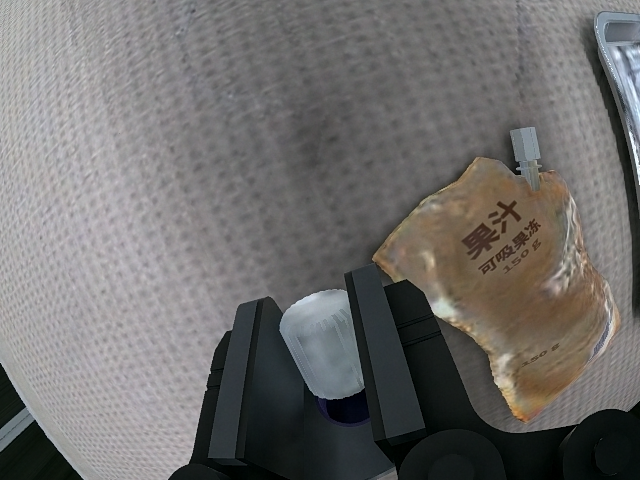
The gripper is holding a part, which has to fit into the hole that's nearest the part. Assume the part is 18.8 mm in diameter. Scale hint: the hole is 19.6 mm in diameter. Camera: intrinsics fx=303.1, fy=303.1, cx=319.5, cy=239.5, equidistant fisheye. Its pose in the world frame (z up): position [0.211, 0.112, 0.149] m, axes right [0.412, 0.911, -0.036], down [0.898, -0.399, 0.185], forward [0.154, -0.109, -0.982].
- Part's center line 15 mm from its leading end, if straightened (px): [333, 349]
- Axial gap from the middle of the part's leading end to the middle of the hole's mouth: 15 mm
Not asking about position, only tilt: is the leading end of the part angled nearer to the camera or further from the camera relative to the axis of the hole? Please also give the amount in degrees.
31° nearer
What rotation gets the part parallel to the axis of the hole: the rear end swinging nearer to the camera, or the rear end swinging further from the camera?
Nearer
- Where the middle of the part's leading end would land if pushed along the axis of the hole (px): [351, 391]
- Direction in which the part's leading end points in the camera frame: [0.35, 0.91, 0.21]
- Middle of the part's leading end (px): [344, 374]
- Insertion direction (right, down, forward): [0.22, 0.71, 0.67]
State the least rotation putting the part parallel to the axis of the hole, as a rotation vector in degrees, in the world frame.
[2, 30, -6]
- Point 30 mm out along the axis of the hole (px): [332, 350]
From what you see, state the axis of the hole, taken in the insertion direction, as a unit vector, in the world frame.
[0.83, -0.16, -0.54]
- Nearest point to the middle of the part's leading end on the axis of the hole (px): [342, 374]
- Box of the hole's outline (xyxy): [318, 362, 384, 423]
